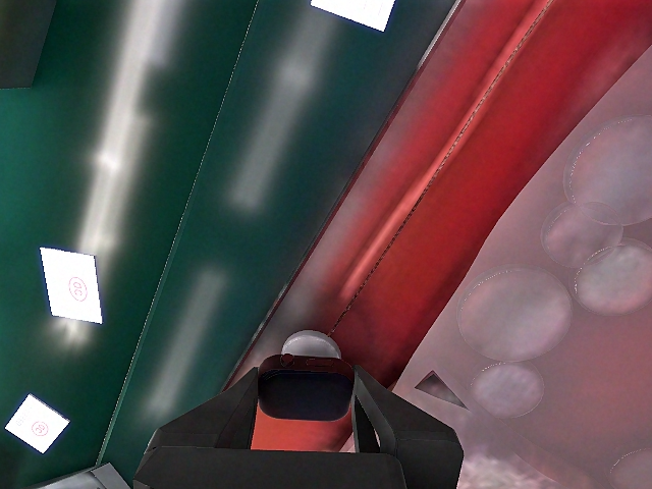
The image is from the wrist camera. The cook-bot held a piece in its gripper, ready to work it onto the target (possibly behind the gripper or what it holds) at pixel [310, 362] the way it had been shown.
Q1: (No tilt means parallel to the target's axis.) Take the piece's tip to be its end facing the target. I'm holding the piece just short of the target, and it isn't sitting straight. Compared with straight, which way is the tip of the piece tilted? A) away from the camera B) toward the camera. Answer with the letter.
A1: B
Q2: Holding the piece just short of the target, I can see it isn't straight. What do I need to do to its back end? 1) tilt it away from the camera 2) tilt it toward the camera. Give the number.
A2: 2
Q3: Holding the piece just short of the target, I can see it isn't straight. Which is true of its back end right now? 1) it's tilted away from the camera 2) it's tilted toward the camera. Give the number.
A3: 1
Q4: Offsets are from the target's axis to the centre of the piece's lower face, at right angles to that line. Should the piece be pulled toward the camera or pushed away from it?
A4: pulled
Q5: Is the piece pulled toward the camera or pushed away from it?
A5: pushed
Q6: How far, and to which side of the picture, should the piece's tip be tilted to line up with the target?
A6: 9° to the right
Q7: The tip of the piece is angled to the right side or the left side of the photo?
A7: It is angled to the left side.
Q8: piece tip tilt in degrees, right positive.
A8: -9
